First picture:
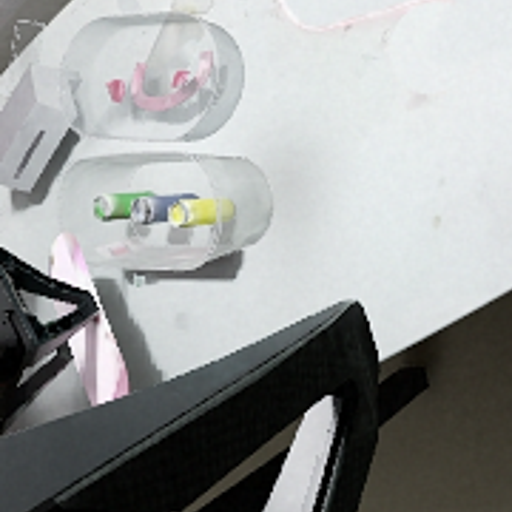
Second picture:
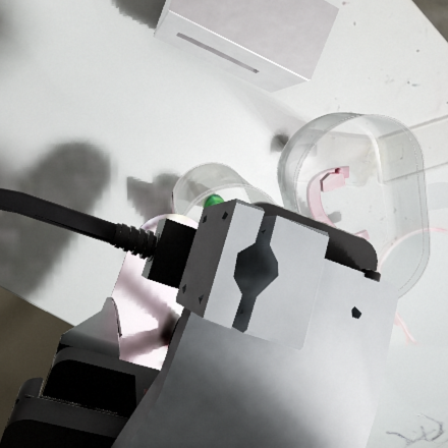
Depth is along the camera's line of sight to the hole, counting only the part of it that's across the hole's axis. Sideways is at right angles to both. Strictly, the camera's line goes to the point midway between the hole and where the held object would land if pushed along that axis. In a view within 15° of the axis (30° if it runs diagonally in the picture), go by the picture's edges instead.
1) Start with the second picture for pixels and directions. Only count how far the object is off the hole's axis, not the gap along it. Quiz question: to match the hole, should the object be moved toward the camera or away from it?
Away from it

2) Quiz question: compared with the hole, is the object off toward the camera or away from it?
Toward it

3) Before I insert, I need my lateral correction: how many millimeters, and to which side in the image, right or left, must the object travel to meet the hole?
14.7 mm, left
